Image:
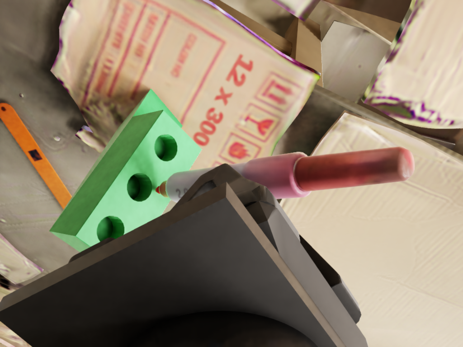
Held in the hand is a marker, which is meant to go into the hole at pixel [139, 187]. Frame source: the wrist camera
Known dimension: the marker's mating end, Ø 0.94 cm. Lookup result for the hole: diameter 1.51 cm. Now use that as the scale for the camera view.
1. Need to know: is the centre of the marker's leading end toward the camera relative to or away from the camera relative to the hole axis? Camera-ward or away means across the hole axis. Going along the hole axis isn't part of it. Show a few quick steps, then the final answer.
Leading end at (156, 190), hole at (139, 187)
Gap along the axis ≈ 0.9 mm
Pushed straight in, it lands at (155, 190)
Its miss has a component of 16.0 px away from the camera
Scale that way ≈ 1.63 px/mm
Offset = 16.0 / 1.63 = 9.8 mm
Answer: Away
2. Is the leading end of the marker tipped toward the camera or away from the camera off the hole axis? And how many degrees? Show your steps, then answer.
Leading end at (156, 190)
50 mm back along its center line: (220, 183)
If it were straight, that would be at (215, 190)
The difference has a component of 5.1 px away from the camera
At about 1.66 px/mm, that's 5.1 / 1.66 = 3.1 mm
Its back end leans asin(3.1 / 50) = 4° that way, so its leading end points toward the camera
Answer: 4 degrees toward
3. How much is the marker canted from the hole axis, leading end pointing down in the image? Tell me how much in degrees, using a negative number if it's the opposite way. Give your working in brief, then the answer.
Leading end at (156, 190)
50 mm back along its center line: (220, 183)
If it were straight, that would be at (215, 190)
The difference has a component of 7.5 px up in the image
At about 2.16 px/mm, that's 7.5 / 2.16 = 3.5 mm
Its back end leans asin(3.5 / 50) = 4° that way, so its leading end points down in the image
Answer: 4
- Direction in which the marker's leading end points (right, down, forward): [-0.71, 0.09, 0.70]
